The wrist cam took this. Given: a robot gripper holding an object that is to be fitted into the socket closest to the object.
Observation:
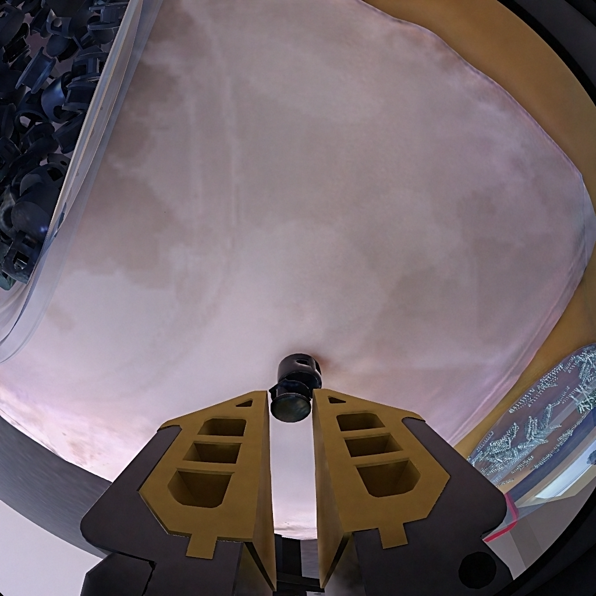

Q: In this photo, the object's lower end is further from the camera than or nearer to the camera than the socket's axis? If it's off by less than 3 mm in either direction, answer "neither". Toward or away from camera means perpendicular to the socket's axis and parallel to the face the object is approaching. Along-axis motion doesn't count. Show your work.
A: Leading end at (290, 394), socket at (299, 386)
Gap along the axis ≈ 6.3 mm
Pushed straight in, it lands at (289, 382)
Its miss has a component of 5.0 px nearer to the camera
Scale that way ≈ 2.08 px/mm
Offset = 5.0 / 2.08 = 2.4 mm
=> neither
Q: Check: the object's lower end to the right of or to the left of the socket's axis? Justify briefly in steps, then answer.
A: Leading end at (290, 394), socket at (299, 386)
Gap along the axis ≈ 6.3 mm
Pushed straight in, it lands at (289, 382)
Its miss has a component of 9.7 px to the left
Scale that way ≈ 2.8 px/mm
Offset = 9.7 / 2.8 = 3.5 mm
=> left
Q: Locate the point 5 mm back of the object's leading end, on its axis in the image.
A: (290, 404)
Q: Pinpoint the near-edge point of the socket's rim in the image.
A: (299, 372)
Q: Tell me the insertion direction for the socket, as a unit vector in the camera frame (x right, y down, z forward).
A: [-0.04, -0.40, 0.91]
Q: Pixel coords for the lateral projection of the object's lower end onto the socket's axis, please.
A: (300, 398)
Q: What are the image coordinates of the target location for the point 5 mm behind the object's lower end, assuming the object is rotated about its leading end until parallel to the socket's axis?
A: (290, 404)
